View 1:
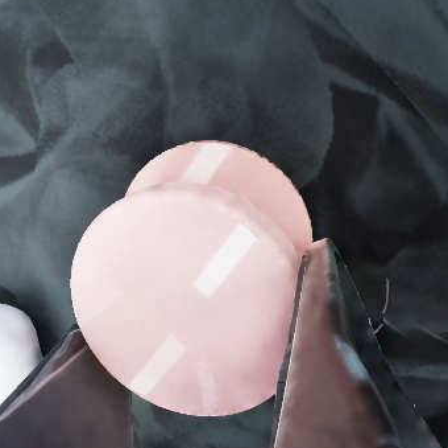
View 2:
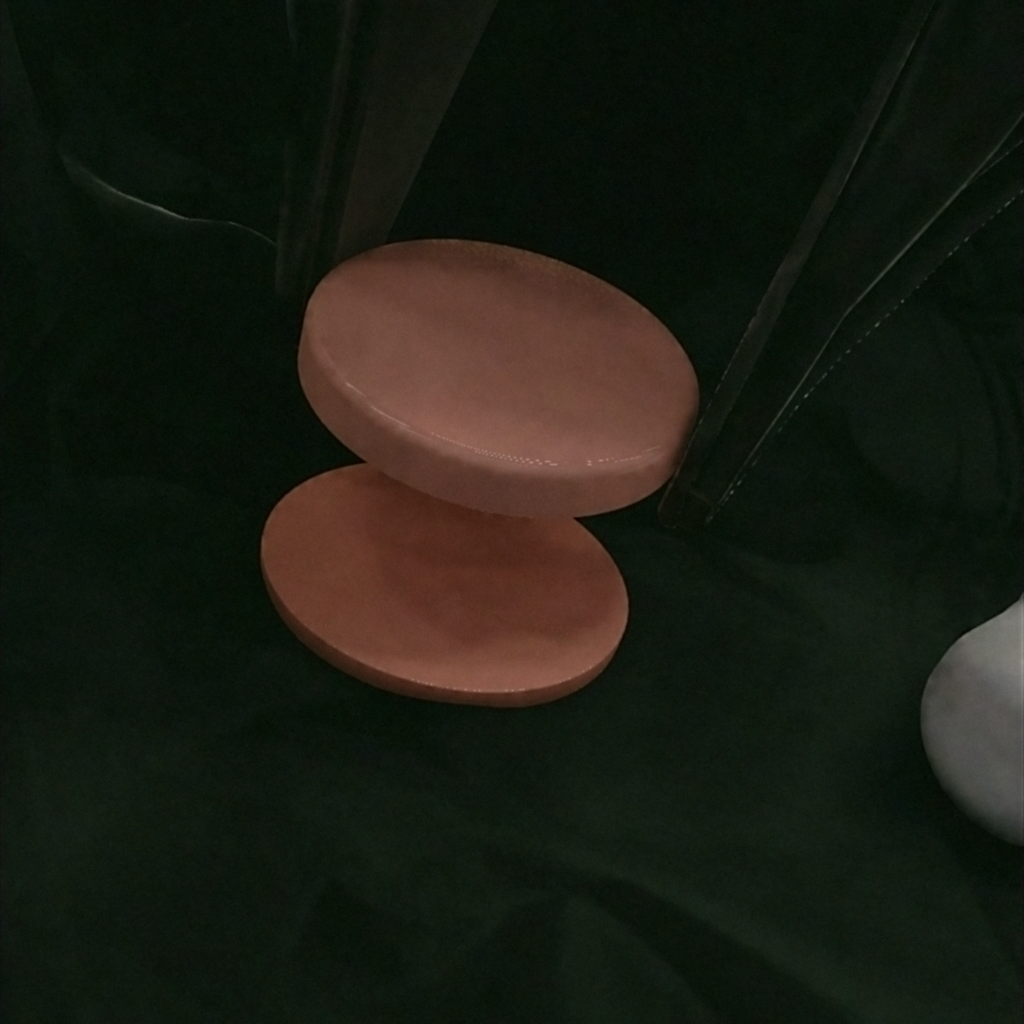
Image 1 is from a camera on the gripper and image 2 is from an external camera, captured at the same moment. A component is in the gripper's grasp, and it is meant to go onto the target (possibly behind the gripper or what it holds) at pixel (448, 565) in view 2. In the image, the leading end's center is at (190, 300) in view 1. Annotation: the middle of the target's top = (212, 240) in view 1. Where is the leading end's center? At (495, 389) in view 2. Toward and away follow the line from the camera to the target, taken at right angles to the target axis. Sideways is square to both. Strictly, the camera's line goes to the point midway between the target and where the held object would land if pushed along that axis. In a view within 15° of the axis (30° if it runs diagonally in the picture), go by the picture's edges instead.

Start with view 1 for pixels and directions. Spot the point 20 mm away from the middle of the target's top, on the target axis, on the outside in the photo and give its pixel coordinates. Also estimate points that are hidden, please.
(192, 272)
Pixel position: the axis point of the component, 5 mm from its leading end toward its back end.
(183, 310)
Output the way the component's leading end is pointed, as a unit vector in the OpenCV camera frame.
[0.31, -0.34, 0.89]
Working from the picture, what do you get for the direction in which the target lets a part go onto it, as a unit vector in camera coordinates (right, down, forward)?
[0.25, -0.39, 0.89]
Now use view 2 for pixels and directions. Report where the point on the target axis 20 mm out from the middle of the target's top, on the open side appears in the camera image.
(476, 456)
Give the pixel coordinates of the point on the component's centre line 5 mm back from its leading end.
(503, 360)
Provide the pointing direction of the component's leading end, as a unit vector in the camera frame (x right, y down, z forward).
[-0.23, 0.76, 0.61]
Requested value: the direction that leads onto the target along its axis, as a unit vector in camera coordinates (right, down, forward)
[-0.23, 0.81, 0.54]
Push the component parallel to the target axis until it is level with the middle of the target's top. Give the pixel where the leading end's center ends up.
(452, 553)
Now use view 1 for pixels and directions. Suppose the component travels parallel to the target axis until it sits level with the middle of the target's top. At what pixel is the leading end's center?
(219, 249)
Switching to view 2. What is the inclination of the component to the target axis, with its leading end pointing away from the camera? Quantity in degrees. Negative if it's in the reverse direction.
4.8
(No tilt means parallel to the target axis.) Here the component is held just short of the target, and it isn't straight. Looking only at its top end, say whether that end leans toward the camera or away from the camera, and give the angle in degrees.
Toward the camera, 4.8°
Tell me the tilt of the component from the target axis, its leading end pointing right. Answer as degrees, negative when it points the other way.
-0.8
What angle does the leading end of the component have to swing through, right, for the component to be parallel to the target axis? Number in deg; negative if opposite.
0.8
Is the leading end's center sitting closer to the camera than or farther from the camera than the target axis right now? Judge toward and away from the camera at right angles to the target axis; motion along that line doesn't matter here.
Farther
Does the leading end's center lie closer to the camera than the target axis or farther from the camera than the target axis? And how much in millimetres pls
Farther, 3.3 mm
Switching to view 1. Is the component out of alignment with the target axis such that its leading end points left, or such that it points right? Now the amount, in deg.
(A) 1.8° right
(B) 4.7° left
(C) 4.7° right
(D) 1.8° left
C
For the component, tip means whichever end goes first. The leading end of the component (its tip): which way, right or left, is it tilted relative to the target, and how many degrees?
Right, 4.7°
